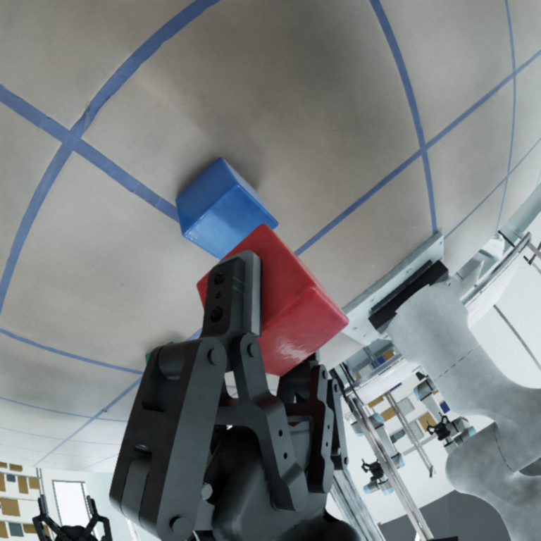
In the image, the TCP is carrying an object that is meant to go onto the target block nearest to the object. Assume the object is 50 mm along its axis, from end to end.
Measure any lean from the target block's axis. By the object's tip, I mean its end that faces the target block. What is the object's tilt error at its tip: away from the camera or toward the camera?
The tip is off by 4° away from the camera.
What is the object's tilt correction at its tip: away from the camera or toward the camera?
The tip needs 4° toward the camera.
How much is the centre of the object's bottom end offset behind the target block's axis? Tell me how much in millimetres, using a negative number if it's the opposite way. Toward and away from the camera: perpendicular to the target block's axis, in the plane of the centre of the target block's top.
0.3
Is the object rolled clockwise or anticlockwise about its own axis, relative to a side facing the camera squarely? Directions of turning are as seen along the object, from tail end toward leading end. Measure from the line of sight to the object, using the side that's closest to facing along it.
Anticlockwise
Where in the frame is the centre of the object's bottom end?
(253, 273)
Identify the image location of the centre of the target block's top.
(233, 230)
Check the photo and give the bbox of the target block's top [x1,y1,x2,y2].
[182, 183, 280, 267]
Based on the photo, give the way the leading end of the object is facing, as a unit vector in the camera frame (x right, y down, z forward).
[-0.41, -0.61, 0.67]
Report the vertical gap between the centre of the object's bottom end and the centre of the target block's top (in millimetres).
41.4 mm
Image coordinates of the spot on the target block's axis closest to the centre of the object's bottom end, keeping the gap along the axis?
(253, 273)
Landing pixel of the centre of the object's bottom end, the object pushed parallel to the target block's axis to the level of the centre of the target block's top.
(233, 230)
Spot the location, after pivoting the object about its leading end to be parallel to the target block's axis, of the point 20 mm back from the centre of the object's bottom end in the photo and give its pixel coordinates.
(266, 300)
